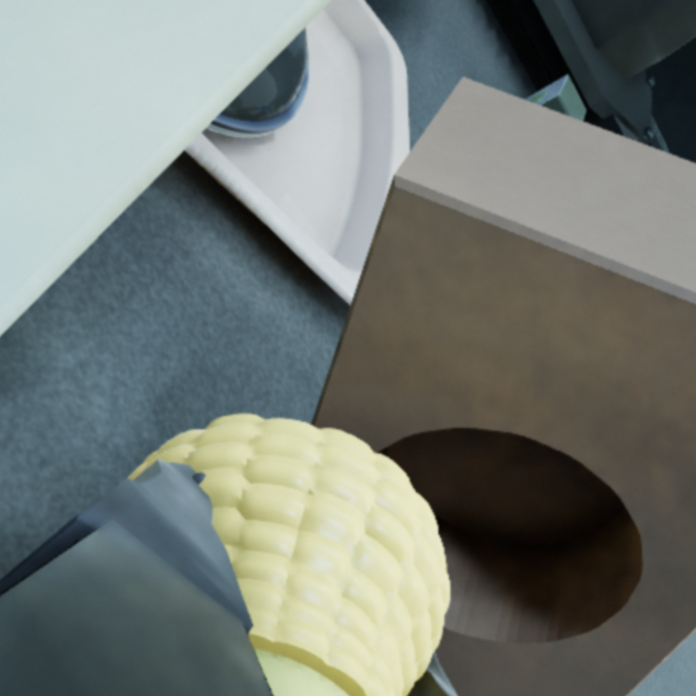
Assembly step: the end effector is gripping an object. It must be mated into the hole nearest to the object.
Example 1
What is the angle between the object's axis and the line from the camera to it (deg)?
43

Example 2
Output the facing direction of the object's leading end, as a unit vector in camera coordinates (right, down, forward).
[0.14, -0.56, 0.82]

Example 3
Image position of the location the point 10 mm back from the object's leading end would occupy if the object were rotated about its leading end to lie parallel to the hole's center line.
(246, 606)

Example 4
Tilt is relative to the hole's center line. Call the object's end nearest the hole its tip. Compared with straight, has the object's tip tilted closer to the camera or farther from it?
Farther from the camera.

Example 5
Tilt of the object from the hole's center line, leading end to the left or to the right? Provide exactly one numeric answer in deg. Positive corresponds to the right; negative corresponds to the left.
-12

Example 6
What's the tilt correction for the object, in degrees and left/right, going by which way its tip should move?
12° right

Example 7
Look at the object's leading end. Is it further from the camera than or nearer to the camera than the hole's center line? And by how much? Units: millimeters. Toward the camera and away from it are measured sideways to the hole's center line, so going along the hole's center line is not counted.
8.9 mm nearer

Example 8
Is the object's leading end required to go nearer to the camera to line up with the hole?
no

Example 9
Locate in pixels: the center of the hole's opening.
(484, 545)

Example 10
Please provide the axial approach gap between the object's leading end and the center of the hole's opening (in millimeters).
21.0

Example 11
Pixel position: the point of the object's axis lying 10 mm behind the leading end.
(265, 605)

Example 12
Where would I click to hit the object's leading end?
(279, 544)

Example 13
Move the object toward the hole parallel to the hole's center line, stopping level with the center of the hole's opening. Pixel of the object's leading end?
(334, 438)

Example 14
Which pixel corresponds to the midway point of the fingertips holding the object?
(287, 576)
